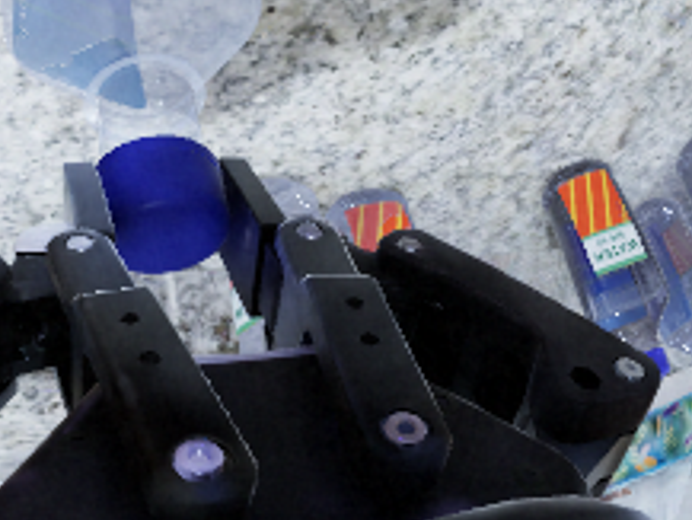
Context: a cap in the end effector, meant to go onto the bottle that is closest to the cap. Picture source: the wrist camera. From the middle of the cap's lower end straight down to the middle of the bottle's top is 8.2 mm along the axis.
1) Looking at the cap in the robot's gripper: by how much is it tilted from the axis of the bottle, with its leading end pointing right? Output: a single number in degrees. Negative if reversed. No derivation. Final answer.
-1

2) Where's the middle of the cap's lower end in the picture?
[154, 178]

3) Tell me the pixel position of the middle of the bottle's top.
[150, 146]

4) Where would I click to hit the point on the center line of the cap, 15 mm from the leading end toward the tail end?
[163, 230]

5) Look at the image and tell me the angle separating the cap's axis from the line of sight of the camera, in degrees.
51°

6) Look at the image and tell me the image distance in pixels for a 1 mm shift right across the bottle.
4.2

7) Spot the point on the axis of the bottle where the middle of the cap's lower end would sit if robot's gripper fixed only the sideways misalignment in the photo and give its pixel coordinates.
[154, 173]

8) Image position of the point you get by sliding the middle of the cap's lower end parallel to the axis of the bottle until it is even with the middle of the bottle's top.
[150, 151]
